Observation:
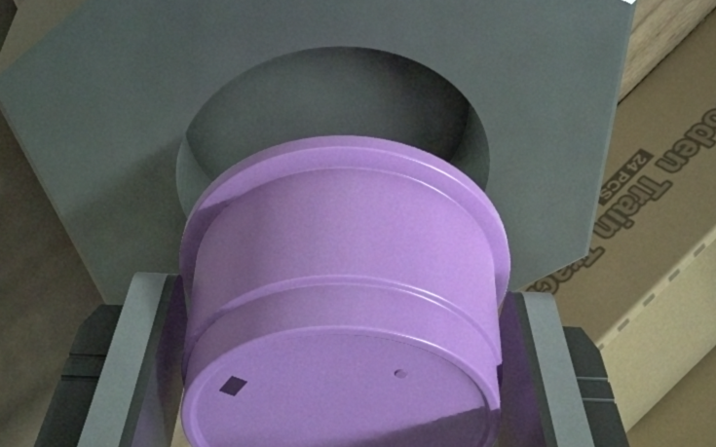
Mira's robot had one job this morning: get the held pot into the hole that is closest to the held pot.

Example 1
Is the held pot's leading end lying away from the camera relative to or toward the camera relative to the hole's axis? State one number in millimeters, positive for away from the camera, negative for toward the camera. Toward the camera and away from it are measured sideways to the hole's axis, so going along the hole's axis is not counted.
+3.4

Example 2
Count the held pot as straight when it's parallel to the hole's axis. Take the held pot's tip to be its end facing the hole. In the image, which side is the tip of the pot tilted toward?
Right

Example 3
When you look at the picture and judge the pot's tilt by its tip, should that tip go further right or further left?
The tip should go further left.

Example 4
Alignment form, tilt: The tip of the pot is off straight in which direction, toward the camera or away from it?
The tip is off straight by 3° away from the camera.

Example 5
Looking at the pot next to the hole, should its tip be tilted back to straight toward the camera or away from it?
Its tip should be tilted back toward the camera.
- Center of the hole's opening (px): (336, 185)
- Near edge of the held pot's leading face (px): (330, 134)
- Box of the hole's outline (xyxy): [176, 46, 489, 288]
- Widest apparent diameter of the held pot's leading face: 326 px
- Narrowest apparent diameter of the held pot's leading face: 231 px
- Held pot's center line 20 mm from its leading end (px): (343, 355)
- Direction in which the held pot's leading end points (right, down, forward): [0.00, -0.72, 0.70]
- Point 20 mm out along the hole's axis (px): (344, 260)
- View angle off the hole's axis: 41°
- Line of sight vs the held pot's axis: 45°
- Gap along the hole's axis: 18.7 mm
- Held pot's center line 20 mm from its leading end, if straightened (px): (356, 358)
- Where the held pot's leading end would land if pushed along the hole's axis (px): (337, 198)
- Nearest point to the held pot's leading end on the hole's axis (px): (344, 255)
